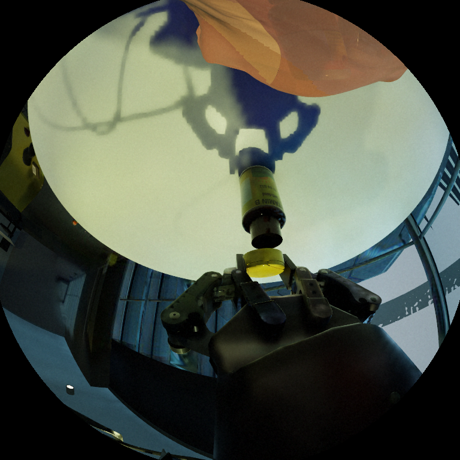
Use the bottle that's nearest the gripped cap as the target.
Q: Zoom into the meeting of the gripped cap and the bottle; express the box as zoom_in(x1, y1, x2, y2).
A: zoom_in(210, 210, 310, 310)
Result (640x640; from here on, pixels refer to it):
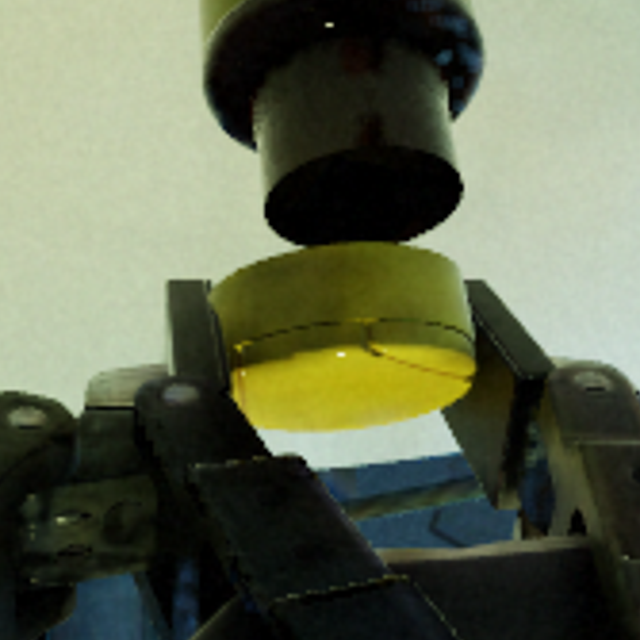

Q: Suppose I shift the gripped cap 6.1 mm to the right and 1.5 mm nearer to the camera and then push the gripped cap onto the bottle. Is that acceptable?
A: Not yet. Tilt the gripped cap's tail end 5° nearer to the camera, pivoting on its leading end. Then make that move, and slide it straight on.
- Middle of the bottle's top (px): [363, 203]
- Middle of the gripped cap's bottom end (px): [335, 295]
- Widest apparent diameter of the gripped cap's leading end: 256 px
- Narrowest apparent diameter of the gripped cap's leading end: 92 px
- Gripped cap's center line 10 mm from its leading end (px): [341, 357]
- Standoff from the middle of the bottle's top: 14.7 mm
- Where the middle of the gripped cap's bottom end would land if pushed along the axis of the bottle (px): [326, 213]
